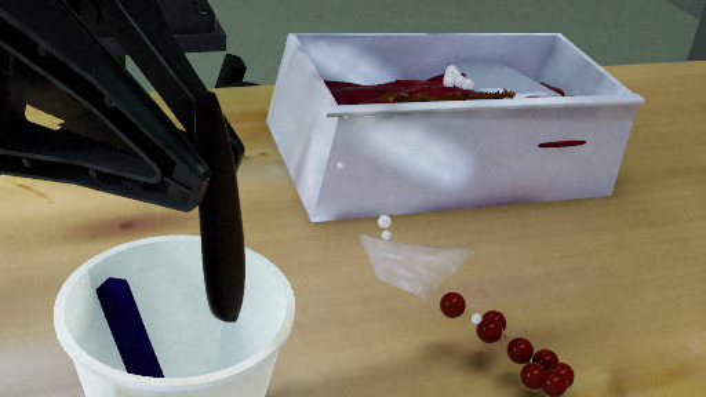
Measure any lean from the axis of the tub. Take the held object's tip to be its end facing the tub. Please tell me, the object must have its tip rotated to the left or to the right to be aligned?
To the left.

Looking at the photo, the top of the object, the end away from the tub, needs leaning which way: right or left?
right

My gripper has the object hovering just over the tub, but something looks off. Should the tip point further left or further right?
Further left.

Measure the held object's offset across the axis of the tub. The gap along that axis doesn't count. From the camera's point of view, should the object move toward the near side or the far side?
Toward the far side.

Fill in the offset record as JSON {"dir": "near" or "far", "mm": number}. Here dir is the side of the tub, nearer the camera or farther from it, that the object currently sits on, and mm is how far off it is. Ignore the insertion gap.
{"dir": "near", "mm": 20}

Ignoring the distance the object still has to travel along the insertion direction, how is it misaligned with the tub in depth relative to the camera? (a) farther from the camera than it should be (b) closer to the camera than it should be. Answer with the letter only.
b

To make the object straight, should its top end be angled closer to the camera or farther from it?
It should be angled farther from the camera.

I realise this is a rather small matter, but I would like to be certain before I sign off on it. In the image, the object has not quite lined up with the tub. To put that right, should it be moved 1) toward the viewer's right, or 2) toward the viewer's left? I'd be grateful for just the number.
2

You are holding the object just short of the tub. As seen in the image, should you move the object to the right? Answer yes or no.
No
